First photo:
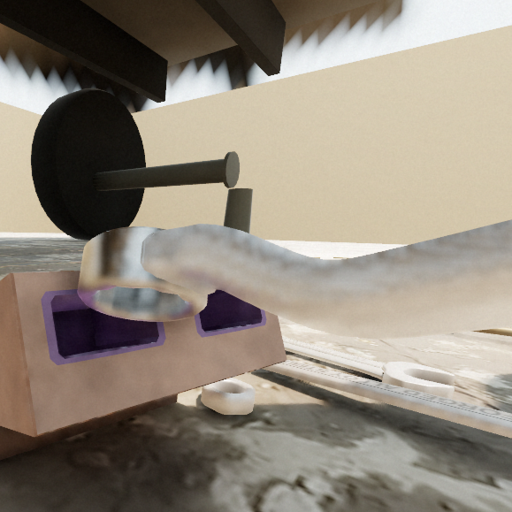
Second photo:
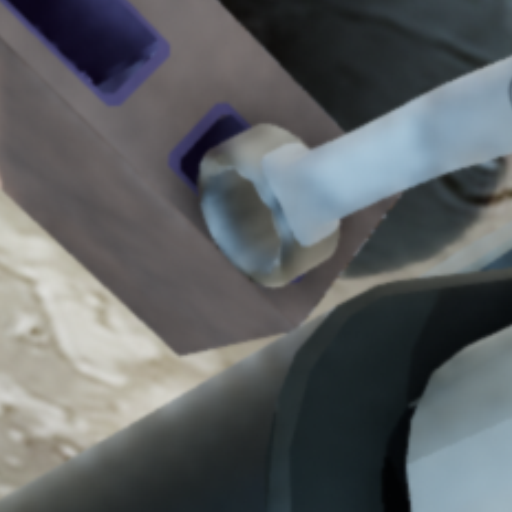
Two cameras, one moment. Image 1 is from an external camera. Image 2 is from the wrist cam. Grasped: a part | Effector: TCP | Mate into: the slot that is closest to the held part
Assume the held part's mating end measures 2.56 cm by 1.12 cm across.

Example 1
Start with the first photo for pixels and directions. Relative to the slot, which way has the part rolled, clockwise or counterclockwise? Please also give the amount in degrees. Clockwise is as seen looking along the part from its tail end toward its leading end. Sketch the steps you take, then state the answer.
Across its leading end, its midline runs from (105, 315) to (111, 271)
Matched to the slot, that would run from (112, 316) to (104, 270)
So it's rolled about 20° clockwise
=> Clockwise, 20°
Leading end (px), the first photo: (108, 293)
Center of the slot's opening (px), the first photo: (109, 320)
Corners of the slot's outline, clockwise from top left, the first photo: (49, 295), (150, 287), (160, 341), (59, 360)
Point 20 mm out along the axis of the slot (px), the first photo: (168, 305)
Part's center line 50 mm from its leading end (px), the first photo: (339, 207)
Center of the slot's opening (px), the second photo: (257, 192)
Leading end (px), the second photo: (234, 216)
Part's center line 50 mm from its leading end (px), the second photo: (385, 164)
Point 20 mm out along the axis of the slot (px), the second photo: (312, 172)
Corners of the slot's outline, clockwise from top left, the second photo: (227, 109), (335, 218), (288, 276), (175, 165)
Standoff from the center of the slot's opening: 0.6 mm
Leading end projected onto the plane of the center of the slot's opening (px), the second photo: (232, 217)
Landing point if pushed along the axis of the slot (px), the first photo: (106, 293)
